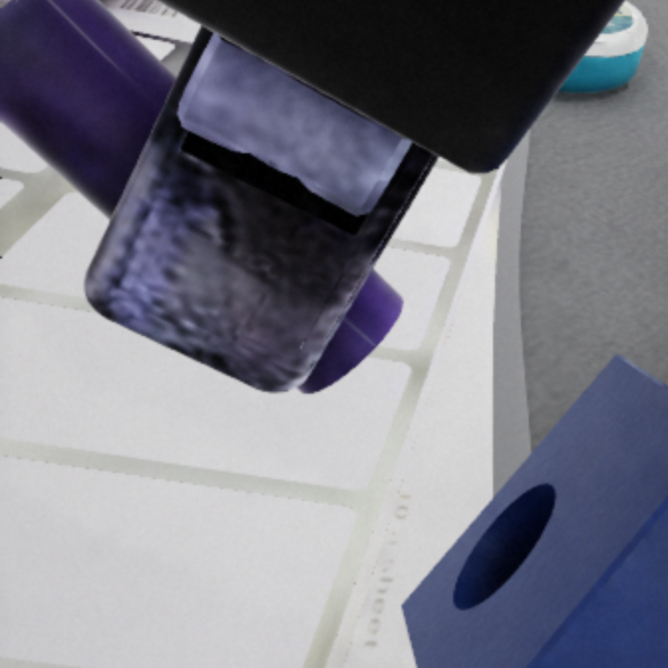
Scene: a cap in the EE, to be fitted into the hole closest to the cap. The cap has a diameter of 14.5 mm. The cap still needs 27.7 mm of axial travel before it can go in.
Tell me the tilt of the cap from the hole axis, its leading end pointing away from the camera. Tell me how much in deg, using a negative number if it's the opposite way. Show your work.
If it were straight, the cap would be seen about 82° from end-on
It's seen about 75° from end-on
Its back end leans 82 - 75 = 7° closer to the camera, so its leading end points farther from the camera
=> 7
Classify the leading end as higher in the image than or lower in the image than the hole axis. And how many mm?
7.1 mm higher
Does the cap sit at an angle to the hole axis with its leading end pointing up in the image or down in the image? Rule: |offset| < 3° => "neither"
down
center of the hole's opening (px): (504, 544)
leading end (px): (353, 344)
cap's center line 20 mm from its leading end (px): (210, 211)
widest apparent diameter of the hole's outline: 155 px
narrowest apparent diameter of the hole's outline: 48 px
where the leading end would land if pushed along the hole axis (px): (544, 495)
